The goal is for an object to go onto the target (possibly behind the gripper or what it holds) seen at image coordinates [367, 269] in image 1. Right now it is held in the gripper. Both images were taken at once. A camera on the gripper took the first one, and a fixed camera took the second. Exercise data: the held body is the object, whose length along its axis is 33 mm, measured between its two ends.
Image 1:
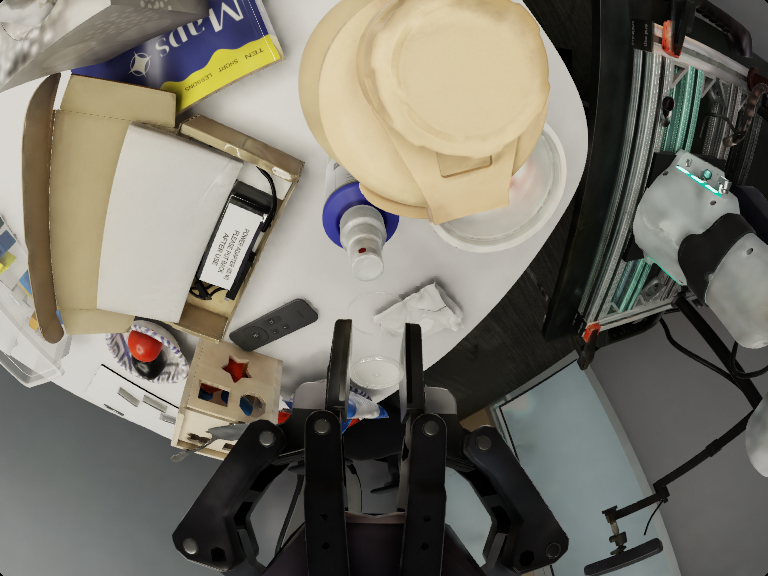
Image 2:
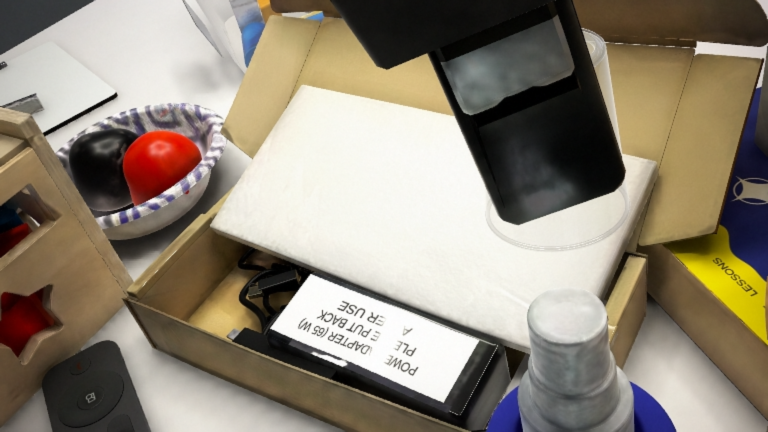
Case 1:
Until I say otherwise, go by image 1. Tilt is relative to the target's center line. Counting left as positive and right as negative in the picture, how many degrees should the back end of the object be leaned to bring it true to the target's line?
-6°
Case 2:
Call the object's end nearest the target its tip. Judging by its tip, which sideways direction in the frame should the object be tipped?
Left
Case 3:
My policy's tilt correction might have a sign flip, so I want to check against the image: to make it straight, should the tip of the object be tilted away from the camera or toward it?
The tip should be tilted toward the camera.
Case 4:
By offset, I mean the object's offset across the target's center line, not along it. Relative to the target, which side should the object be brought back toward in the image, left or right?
Left
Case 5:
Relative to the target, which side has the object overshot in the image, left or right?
Right
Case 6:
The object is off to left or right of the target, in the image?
Right
